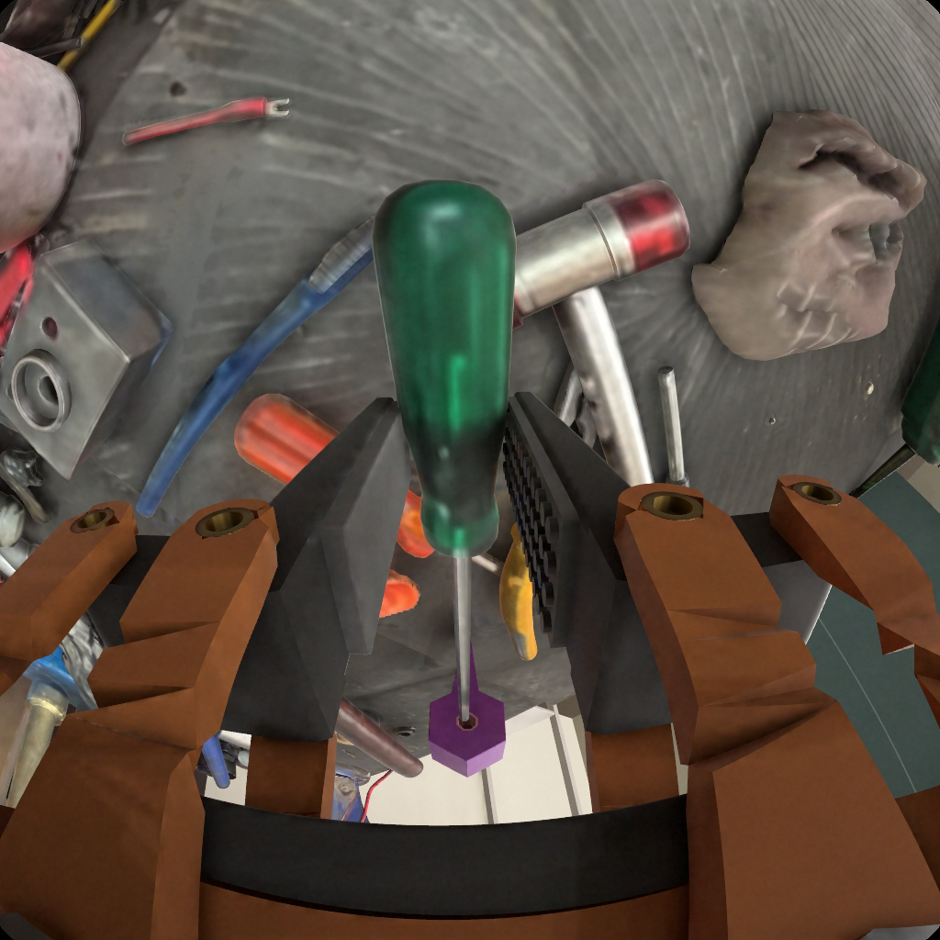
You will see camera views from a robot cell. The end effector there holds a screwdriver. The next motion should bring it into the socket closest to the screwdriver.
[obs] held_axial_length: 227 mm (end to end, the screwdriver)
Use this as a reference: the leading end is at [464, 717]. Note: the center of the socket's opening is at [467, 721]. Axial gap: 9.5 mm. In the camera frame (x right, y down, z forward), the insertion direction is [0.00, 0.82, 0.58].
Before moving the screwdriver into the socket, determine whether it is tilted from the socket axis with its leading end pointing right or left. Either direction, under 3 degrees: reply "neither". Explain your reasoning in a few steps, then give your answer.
Leading end at [464, 717]
50 mm back along its center line: [461, 674]
If it were straight, that would be at [463, 672]
The difference has a component of 2.4 px left
At about 2.35 px/mm, that's 2.4 / 2.35 = 1.0 mm
Its back end leans asin(1.0 / 50) = 1° that way, so its leading end points right
Answer: neither

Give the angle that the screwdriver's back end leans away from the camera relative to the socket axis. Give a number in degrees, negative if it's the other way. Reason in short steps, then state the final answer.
Leading end at [464, 717]
50 mm back along its center line: [461, 674]
If it were straight, that would be at [463, 672]
The difference has a component of 2.3 px towards the camera
At about 1.99 px/mm, that's 2.3 / 1.99 = 1.2 mm
Its back end leans asin(1.2 / 50) = 1° that way, so its leading end points away from the camera
Answer: -1

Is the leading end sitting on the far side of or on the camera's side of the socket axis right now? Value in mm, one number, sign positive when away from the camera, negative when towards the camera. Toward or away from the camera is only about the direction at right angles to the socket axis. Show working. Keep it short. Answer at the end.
Leading end at [464, 717], socket at [467, 721]
Gap along the axis ≈ 9.5 mm
Pushed straight in, it lands at [464, 724]
Its miss has a component of 2.9 px towards the camera
Scale that way ≈ 1.65 px/mm
Offset = 2.9 / 1.65 = 1.8 mm
Answer: -1.8

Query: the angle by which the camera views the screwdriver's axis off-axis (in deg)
22 degrees

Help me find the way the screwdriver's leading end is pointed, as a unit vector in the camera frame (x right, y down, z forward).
[0.02, 0.80, 0.59]

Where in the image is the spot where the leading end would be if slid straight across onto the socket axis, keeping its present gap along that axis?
[467, 714]

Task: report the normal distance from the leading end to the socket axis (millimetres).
2.2 mm
